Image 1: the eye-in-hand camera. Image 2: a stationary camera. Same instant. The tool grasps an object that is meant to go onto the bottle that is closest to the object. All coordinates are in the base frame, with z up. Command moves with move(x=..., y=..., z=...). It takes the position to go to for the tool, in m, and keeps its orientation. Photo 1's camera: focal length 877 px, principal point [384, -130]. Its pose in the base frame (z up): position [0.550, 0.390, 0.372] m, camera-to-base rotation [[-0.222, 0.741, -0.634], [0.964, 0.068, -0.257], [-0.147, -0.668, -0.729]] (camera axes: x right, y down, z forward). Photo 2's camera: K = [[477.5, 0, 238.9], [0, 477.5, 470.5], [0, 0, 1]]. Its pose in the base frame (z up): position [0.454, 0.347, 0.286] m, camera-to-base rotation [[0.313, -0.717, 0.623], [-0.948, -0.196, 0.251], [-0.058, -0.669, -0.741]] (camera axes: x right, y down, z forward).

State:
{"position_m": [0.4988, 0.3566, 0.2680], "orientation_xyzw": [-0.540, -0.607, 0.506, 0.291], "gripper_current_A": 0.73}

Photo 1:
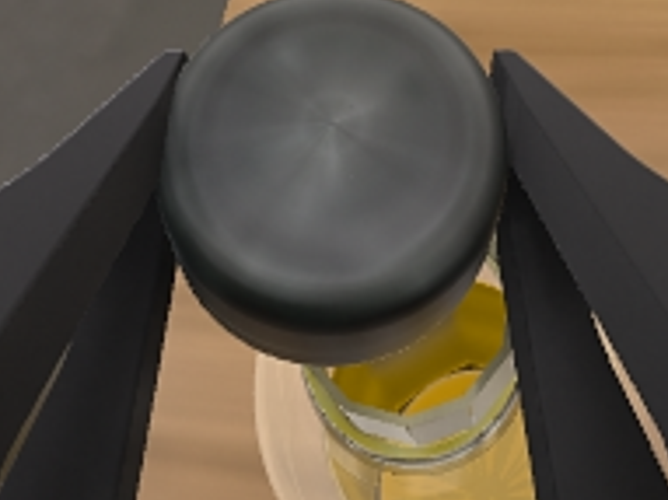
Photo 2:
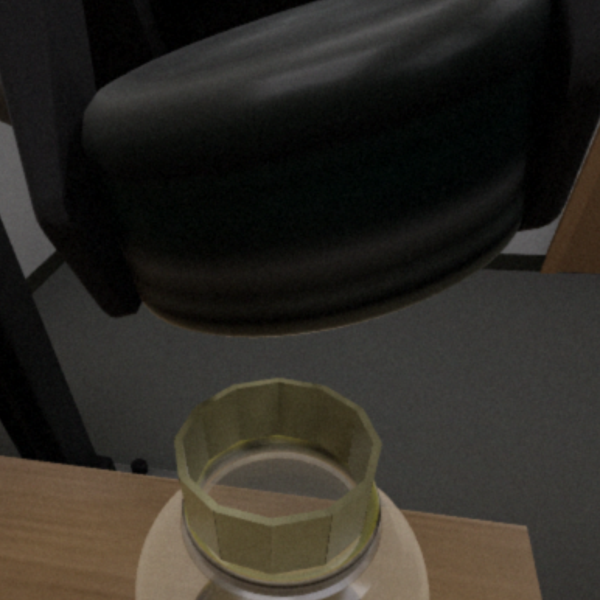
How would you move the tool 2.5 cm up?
move(x=0.4988, y=0.3566, z=0.2930)
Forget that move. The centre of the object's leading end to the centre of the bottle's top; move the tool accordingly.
move(x=0.5003, y=0.3615, z=0.2326)
